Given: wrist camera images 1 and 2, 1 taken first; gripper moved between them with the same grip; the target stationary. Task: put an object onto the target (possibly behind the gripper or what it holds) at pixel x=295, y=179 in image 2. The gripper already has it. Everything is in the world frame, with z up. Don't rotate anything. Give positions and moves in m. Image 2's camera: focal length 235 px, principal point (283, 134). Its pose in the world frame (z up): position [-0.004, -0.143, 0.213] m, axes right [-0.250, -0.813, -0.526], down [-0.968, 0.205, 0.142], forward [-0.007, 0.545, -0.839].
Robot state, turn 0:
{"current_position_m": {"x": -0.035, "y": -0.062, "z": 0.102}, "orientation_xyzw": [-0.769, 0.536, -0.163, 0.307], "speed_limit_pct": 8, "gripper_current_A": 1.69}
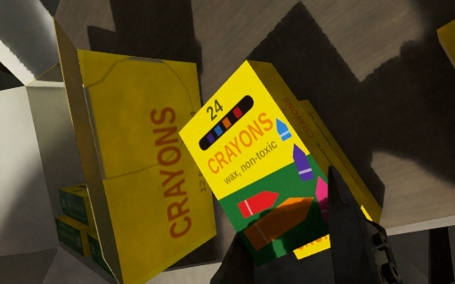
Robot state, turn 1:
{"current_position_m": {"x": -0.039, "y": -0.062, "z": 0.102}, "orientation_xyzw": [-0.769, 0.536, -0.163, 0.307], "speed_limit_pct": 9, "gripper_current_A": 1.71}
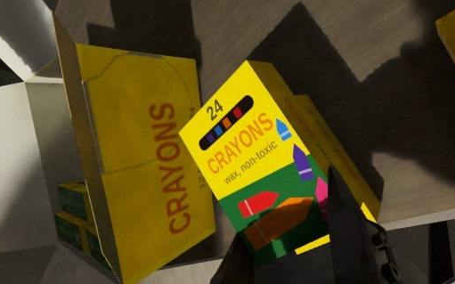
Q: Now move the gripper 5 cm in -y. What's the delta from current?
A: {"x": 0.000, "y": -0.050, "z": 0.000}
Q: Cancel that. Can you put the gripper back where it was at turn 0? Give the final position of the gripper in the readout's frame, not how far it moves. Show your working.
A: Now at {"x": -0.039, "y": -0.062, "z": 0.102}
Move by {"x": 0.004, "y": 0.000, "z": 0.000}
x: -0.039 + 0.004 = -0.035
y: -0.062 + 0.000 = -0.062
z: 0.102 + 0.000 = 0.102
Answer: {"x": -0.035, "y": -0.062, "z": 0.102}
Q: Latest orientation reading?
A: [-0.769, 0.536, -0.163, 0.307]
